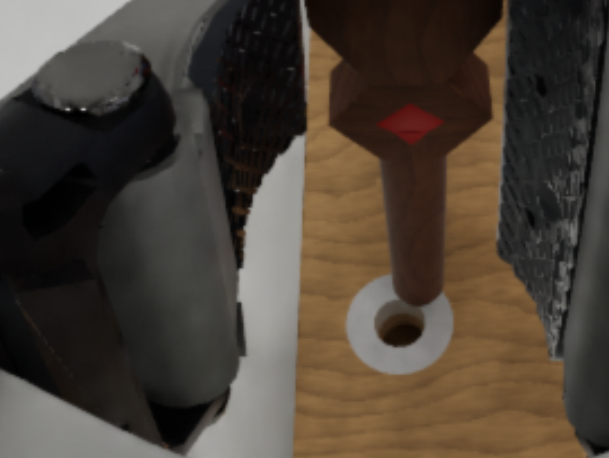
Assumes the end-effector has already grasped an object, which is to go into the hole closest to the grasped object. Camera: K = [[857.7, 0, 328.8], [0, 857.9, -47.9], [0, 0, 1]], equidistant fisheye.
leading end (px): (418, 288)
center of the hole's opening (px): (399, 323)
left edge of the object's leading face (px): (396, 289)
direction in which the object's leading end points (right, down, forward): [0.10, 0.71, 0.70]
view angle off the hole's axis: 14.2°
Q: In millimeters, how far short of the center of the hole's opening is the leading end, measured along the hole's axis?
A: Unclear from nearly end-on: roughly 0 to 17 mm. A look from the side would help.
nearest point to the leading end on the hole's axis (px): (397, 315)
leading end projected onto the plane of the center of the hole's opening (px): (419, 297)
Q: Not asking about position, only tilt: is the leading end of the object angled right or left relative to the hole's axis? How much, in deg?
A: 1.4° left
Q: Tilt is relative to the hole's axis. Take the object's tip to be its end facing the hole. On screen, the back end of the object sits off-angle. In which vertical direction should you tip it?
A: Down
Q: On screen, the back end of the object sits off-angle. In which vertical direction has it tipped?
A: Up
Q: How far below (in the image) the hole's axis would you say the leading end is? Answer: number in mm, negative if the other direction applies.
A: -5.8
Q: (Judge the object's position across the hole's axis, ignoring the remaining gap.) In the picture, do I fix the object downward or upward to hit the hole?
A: Fix it downward in the picture.
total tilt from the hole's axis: 6.5°
